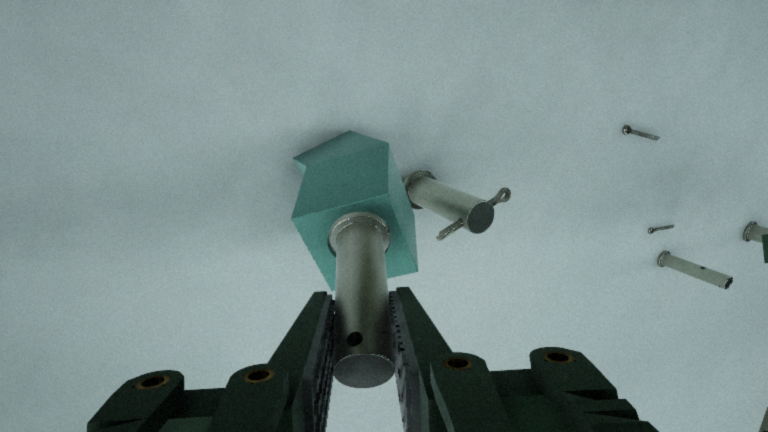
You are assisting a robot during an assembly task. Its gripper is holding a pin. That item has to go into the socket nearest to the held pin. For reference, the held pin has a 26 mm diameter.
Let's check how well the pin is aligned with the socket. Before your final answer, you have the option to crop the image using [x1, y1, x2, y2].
[170, 72, 530, 432]
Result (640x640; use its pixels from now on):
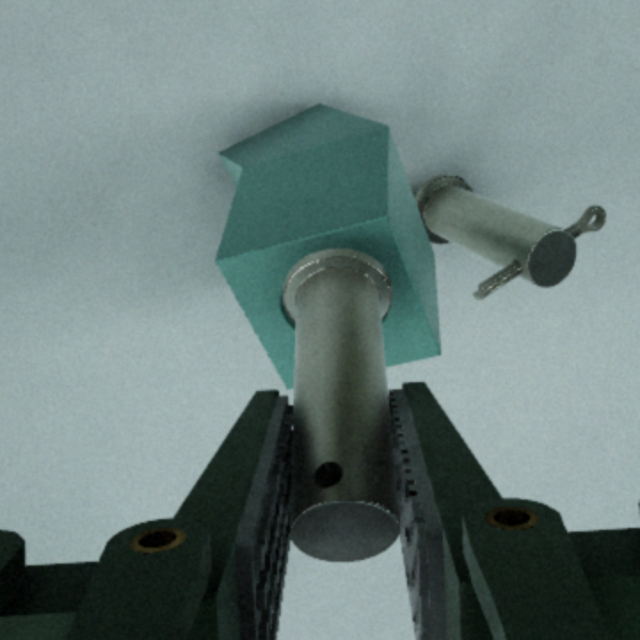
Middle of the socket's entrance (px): (334, 304)
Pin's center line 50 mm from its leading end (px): (343, 460)
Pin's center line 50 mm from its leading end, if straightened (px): (322, 457)
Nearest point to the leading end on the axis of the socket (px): (332, 329)
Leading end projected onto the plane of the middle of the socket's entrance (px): (339, 265)
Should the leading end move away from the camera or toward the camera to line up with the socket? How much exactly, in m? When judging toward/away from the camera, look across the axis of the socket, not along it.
Away, 0.0127 m
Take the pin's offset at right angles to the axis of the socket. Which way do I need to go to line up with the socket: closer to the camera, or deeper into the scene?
Deeper into the scene.
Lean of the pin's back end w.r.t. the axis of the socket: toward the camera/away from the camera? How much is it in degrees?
Away, 0.8 degrees
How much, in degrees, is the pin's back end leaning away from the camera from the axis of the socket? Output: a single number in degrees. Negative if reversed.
0.8
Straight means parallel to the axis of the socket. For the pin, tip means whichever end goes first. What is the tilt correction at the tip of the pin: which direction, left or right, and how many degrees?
Right, 4.5°
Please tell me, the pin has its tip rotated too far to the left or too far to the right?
Too far to the left.
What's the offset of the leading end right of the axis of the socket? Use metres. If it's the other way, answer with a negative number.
0.0005
